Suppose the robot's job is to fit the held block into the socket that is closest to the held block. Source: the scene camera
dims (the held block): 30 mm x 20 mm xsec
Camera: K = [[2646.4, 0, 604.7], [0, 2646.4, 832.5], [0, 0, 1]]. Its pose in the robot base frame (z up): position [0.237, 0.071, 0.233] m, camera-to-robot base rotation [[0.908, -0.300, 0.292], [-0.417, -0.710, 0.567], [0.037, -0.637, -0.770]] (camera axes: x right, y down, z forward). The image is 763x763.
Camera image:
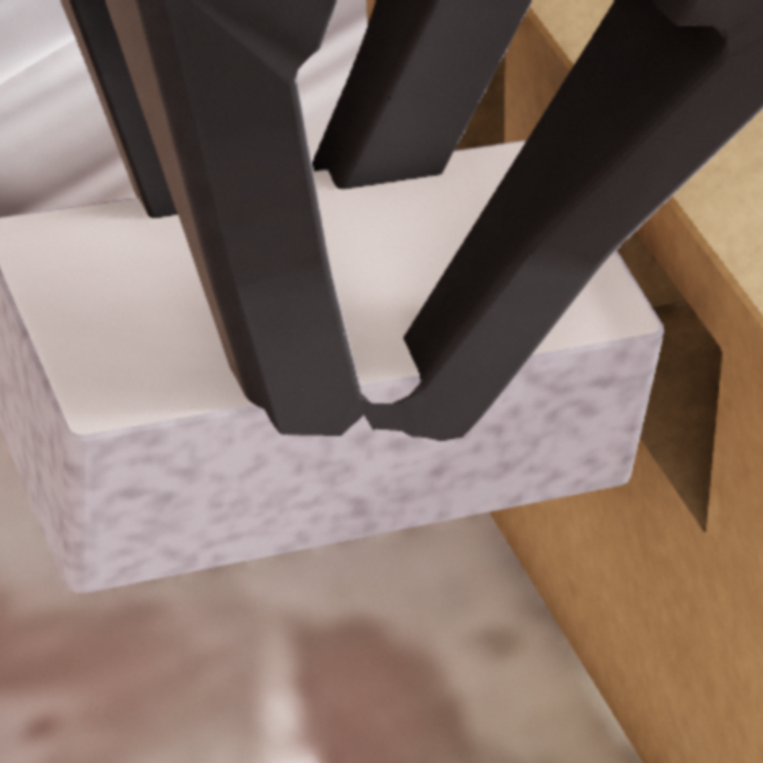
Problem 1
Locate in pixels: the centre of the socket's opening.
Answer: (640, 341)
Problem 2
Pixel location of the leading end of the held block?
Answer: (591, 309)
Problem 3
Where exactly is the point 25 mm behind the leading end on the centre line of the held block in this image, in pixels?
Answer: (357, 350)
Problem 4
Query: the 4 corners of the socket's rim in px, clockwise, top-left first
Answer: (574, 147), (722, 350), (705, 534), (568, 333)
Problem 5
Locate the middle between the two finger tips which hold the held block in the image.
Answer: (307, 431)
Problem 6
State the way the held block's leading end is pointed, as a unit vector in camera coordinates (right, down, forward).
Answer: [0.90, -0.23, 0.36]
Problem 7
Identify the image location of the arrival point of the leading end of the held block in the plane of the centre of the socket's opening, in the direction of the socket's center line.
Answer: (640, 296)
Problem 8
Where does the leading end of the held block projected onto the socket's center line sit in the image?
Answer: (591, 354)
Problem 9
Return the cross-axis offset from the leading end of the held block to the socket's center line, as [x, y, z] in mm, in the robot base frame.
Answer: [0.0, -0.5, -5.3]
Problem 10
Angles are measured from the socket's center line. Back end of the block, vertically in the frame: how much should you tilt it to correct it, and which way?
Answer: 4.5°, down
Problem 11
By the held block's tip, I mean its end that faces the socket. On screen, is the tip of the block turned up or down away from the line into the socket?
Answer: down
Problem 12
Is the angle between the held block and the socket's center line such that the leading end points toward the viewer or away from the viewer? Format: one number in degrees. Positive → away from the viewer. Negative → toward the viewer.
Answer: +3.5
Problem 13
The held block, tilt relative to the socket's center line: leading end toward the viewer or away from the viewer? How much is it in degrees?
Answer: 3.5° away
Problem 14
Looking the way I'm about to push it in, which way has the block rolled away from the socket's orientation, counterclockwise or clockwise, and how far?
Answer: Clockwise, 4.5°.
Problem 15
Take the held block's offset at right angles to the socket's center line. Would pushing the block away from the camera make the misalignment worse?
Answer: No
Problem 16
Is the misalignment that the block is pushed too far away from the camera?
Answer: No
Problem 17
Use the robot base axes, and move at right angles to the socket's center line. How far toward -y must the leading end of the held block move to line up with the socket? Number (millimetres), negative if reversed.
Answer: +1
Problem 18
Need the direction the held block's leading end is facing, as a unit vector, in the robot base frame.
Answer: [1.00, -0.01, -0.10]
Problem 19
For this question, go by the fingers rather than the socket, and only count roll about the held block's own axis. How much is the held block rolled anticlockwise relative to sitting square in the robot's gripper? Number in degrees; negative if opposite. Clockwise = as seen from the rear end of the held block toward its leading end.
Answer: -6.3
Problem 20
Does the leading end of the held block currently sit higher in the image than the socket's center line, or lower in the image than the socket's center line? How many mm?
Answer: 4 mm higher
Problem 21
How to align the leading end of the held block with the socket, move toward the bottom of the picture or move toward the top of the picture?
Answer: down
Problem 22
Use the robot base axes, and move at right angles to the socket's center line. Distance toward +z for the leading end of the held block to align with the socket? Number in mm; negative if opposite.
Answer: -5
